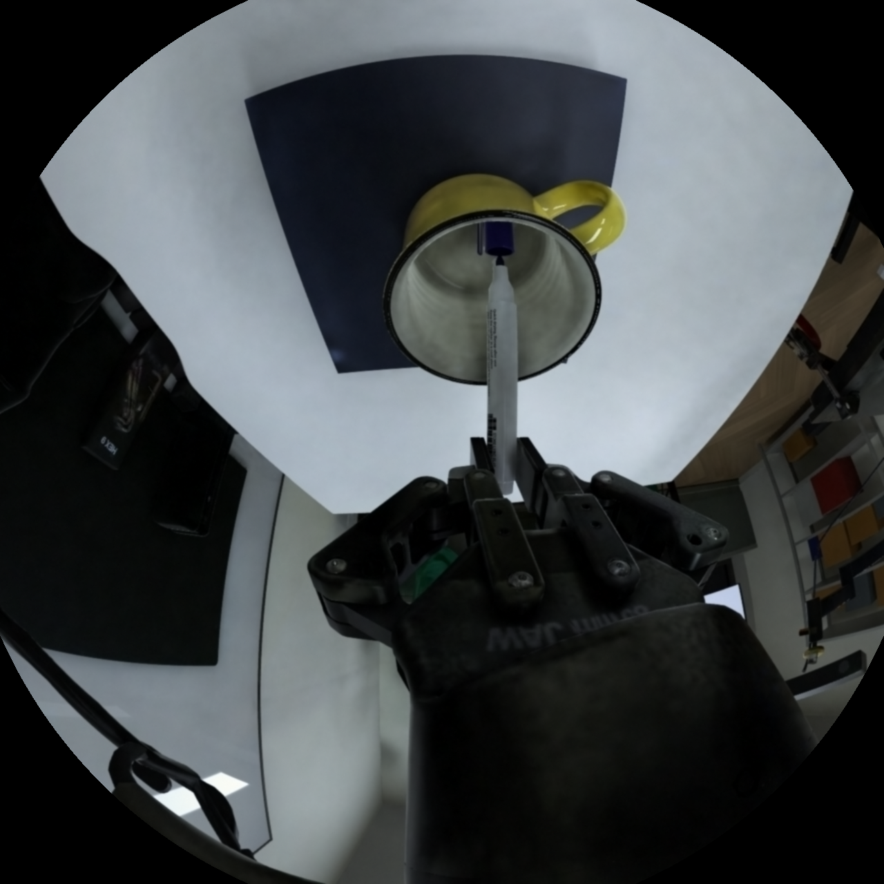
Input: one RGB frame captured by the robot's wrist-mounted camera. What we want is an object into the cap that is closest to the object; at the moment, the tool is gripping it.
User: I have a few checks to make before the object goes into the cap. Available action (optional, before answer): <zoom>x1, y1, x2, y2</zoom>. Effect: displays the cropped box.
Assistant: <zoom>460, 230, 560, 330</zoom>
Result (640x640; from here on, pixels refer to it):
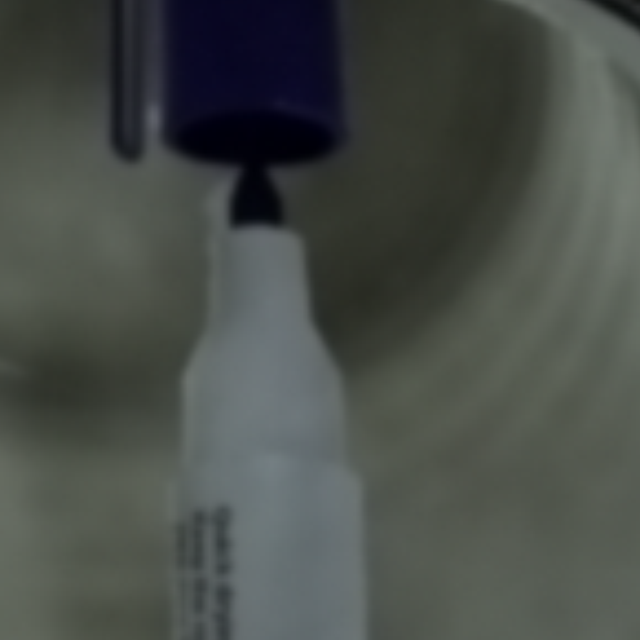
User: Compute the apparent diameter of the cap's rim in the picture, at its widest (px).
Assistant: 161 px
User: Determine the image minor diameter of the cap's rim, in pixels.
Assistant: 57 px
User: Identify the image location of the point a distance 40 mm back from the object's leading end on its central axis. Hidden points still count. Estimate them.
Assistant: x=268, y=624
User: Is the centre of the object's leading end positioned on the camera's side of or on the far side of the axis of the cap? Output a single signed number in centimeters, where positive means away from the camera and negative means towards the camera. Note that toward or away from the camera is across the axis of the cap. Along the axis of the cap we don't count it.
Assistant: -0.2
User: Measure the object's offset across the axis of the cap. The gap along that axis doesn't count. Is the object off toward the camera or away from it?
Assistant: toward
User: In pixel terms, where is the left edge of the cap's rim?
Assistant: x=174, y=140
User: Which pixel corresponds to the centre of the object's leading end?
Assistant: x=253, y=164
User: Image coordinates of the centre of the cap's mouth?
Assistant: x=254, y=139
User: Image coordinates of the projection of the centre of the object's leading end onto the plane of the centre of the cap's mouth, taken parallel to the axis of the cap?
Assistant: x=252, y=131
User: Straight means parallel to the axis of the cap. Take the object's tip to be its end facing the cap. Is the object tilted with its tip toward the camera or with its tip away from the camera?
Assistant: It's tilted 5.1° with its tip away from the camera.
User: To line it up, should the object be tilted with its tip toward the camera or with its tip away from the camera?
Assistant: Tilt it 5.1° with its tip toward the camera.
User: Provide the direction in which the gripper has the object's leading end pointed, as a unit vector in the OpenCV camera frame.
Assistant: [0.01, -1.00, -0.10]
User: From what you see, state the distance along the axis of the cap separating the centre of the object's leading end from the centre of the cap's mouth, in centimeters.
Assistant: 0.3 cm
